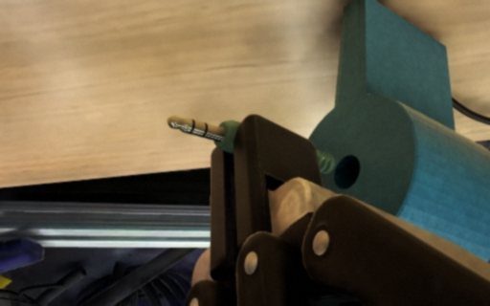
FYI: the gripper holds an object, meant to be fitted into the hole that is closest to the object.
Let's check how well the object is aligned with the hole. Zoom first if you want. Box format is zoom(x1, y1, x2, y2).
zoom(300, 120, 400, 220)
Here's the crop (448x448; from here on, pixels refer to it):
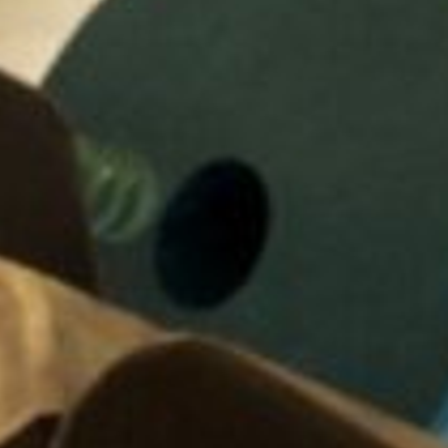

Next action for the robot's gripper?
Tilt the object's rear end 4.8 deg toward the top of the picture and 4.9 deg to the far side, pivoting on its leading end. Move the object 3 mm to the near side. Then slide it straight in.
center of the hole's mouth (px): (210, 234)
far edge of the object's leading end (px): (95, 185)
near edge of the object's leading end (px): (155, 209)
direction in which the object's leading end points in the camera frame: [0.79, 0.20, 0.58]
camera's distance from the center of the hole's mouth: 15.6 cm
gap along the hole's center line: 5 mm
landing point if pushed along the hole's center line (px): (182, 220)
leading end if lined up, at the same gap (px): (152, 210)
